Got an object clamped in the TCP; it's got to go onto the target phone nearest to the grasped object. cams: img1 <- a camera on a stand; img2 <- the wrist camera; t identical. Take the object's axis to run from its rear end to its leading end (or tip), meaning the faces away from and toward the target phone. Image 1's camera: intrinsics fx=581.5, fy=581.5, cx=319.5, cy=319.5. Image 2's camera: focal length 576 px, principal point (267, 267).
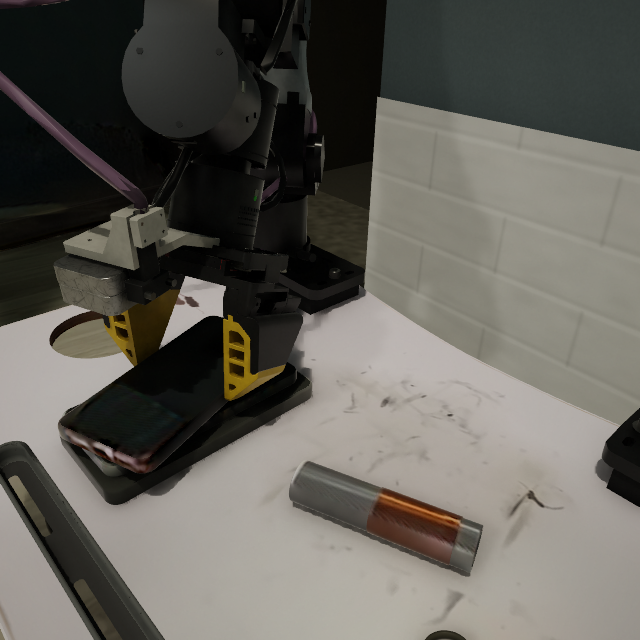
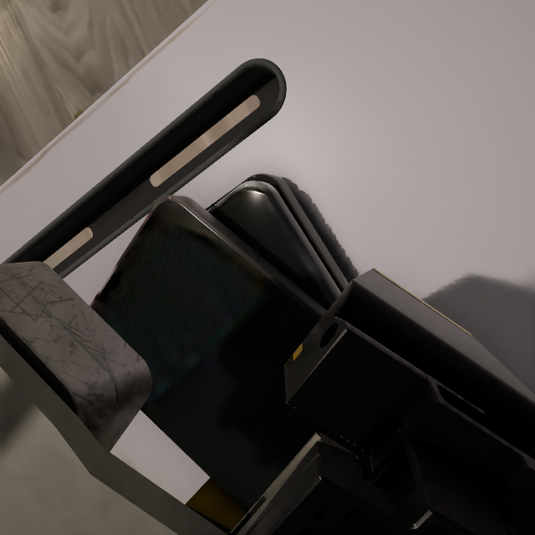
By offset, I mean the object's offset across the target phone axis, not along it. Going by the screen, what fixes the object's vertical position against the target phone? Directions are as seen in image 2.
Bring it lower
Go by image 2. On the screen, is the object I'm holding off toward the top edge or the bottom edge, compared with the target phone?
top
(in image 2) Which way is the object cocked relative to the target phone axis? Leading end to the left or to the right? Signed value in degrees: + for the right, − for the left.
-1
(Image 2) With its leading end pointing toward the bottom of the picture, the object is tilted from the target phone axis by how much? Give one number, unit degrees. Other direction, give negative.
0
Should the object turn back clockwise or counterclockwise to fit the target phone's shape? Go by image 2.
clockwise
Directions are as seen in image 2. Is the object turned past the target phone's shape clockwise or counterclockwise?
counterclockwise
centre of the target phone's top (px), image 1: (186, 389)
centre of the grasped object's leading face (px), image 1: (184, 386)
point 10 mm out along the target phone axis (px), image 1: (184, 378)
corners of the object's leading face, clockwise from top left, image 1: (53, 437), (210, 323), (288, 346), (146, 478)
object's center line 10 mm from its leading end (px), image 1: (183, 374)
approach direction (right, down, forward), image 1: [-0.02, 0.86, 0.50]
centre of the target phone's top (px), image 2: (290, 404)
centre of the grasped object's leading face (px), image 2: (286, 405)
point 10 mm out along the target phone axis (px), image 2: (281, 413)
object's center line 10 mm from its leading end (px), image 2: (277, 415)
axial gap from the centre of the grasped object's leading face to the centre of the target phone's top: 3.3 mm
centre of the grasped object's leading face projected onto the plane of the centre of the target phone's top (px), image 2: (289, 402)
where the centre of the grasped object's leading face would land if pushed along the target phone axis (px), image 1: (185, 390)
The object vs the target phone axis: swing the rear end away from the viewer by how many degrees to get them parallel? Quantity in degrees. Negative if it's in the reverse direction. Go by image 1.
-1
